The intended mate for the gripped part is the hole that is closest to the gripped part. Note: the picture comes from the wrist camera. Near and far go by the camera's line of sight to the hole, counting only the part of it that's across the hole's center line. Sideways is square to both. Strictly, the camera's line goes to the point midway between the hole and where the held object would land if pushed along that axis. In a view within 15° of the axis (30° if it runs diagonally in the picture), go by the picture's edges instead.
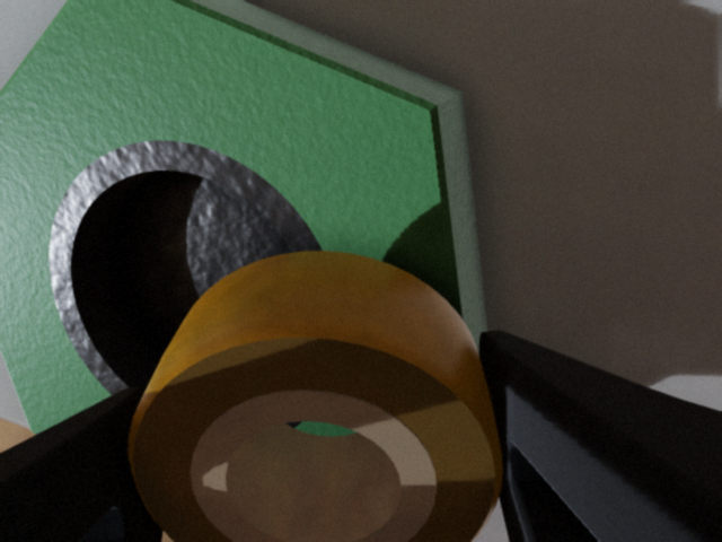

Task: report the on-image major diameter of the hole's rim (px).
278 px
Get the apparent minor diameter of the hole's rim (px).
216 px
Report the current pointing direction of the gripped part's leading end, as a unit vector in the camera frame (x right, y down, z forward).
[0.04, -0.48, 0.88]
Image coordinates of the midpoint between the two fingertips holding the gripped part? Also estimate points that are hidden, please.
(318, 400)
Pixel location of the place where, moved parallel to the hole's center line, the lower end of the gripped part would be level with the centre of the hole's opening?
(346, 354)
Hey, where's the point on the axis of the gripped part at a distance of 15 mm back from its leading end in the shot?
(316, 464)
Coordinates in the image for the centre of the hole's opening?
(186, 306)
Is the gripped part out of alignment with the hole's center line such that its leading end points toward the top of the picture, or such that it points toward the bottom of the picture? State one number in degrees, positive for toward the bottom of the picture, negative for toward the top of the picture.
-16
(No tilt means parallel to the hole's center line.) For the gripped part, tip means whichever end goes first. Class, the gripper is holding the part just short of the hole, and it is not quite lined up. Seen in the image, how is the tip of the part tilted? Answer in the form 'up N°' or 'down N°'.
up 16°
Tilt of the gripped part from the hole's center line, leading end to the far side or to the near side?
Far side
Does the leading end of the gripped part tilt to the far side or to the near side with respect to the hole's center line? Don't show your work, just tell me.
Far side
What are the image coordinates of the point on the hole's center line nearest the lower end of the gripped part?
(154, 329)
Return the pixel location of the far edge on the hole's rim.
(120, 379)
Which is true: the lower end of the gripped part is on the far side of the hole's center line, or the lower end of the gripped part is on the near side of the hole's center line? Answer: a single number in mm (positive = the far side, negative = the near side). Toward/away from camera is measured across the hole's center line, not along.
-15.6
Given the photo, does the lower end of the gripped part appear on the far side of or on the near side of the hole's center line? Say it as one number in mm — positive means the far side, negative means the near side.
-15.6
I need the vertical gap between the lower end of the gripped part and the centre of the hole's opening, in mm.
8.7 mm
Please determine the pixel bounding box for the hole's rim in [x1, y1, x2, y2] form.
[70, 170, 313, 424]
